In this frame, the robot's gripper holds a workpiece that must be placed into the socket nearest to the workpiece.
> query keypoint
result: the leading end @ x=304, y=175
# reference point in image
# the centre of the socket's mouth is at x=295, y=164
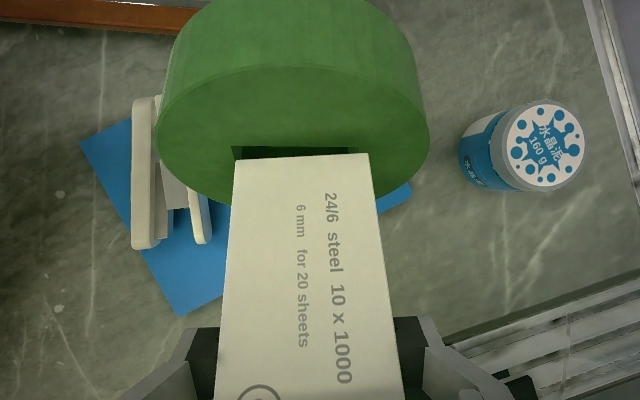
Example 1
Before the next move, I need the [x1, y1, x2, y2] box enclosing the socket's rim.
[230, 145, 359, 179]

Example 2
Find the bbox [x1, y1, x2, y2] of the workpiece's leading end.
[235, 152, 368, 195]

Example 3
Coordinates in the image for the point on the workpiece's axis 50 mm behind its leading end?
x=307, y=276

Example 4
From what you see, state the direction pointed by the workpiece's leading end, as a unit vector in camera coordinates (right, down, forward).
[-0.05, -0.85, 0.52]

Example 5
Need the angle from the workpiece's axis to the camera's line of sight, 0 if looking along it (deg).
55 deg

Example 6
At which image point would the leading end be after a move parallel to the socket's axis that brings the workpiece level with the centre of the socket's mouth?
x=303, y=156

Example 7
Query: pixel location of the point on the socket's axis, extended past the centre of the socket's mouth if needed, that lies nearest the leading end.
x=295, y=182

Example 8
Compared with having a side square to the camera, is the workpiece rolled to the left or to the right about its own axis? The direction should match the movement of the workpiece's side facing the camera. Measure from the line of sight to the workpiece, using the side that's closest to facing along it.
Left

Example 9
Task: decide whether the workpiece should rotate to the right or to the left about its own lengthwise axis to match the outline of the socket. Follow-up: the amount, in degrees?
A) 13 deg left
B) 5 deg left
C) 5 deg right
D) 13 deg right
C

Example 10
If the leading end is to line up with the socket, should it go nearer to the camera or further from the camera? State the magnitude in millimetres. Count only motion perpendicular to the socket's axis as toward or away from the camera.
Further, 6.9 mm

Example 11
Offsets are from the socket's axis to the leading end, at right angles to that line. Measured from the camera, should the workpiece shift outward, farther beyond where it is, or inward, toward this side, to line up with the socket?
Outward

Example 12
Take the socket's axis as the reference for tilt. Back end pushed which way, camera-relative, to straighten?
Away from the camera.

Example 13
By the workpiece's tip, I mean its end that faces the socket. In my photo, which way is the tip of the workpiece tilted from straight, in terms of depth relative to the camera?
Away from the camera

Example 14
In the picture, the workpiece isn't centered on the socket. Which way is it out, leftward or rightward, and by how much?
Rightward, 4.1 mm

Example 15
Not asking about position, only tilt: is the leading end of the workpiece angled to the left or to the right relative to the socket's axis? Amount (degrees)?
Left, 1 deg

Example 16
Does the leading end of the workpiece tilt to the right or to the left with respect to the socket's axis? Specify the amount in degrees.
Left, 1 deg

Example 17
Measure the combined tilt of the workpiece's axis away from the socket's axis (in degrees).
6 deg
